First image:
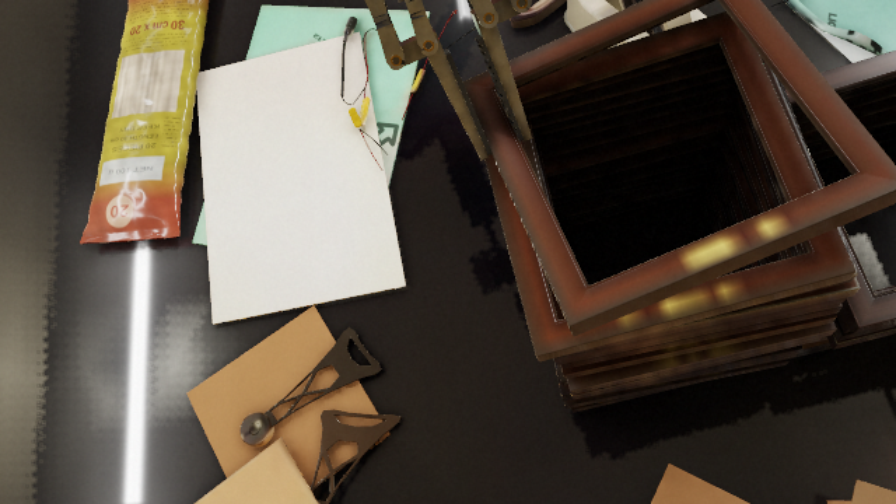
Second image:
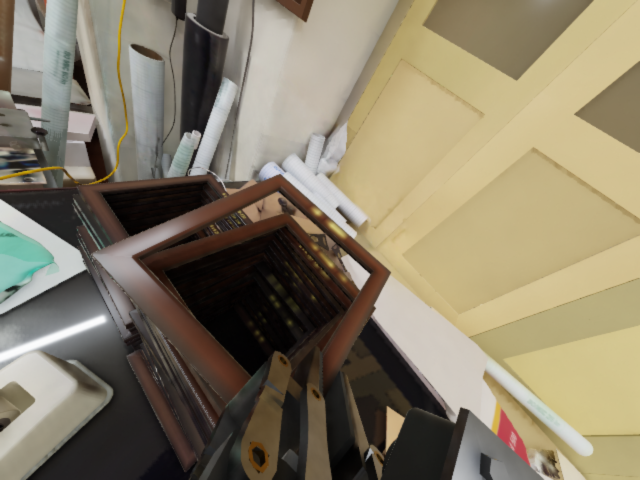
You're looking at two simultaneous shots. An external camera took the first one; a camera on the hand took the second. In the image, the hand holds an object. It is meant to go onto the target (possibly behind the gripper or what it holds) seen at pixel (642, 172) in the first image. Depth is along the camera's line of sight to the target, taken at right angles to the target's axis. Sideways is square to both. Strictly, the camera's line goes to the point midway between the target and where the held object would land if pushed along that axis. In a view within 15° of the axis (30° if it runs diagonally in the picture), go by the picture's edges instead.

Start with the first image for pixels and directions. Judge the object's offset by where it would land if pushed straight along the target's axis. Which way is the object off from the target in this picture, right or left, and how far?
Right, 8.5 mm
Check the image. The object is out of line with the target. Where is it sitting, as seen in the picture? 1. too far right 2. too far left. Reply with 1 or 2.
1
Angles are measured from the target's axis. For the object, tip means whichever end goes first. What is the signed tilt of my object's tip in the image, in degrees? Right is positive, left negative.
4°
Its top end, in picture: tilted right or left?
left
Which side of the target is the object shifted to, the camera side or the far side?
The far side, 7.8 mm.
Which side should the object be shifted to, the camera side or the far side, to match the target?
The camera side, 7.8 mm.
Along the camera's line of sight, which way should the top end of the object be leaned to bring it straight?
Toward the camera
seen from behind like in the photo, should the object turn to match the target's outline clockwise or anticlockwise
clockwise
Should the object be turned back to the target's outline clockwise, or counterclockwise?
clockwise
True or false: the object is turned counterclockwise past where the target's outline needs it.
True
